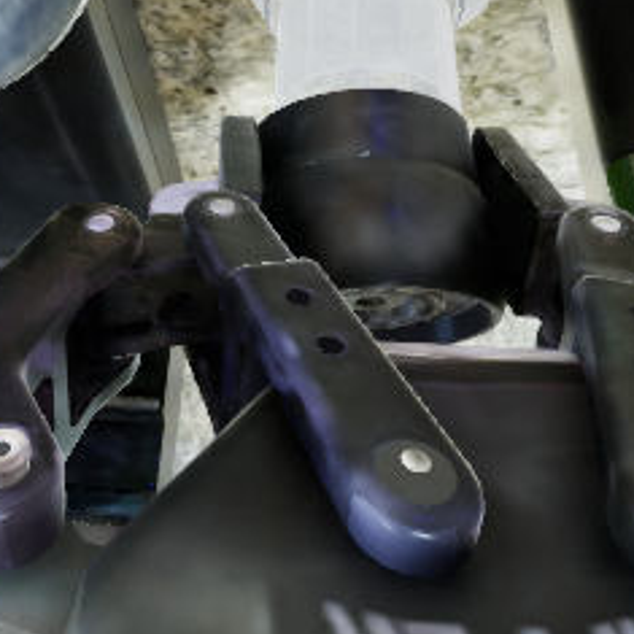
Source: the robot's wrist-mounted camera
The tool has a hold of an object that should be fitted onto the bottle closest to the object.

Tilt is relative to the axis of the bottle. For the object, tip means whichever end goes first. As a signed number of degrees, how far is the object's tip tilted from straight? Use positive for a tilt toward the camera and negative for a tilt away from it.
+6°
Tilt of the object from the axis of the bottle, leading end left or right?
Left
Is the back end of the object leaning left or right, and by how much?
Right, 4°
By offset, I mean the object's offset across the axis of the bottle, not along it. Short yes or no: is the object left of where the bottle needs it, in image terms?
Yes
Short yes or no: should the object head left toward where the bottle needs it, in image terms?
No
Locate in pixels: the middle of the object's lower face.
[355, 144]
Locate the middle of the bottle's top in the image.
[363, 121]
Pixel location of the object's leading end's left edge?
[247, 151]
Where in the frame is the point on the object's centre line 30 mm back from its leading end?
[368, 278]
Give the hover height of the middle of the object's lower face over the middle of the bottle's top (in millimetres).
7.0 mm
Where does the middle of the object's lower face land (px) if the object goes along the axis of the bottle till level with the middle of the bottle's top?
[355, 117]
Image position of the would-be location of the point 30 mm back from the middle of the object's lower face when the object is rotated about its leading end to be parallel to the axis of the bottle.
[357, 272]
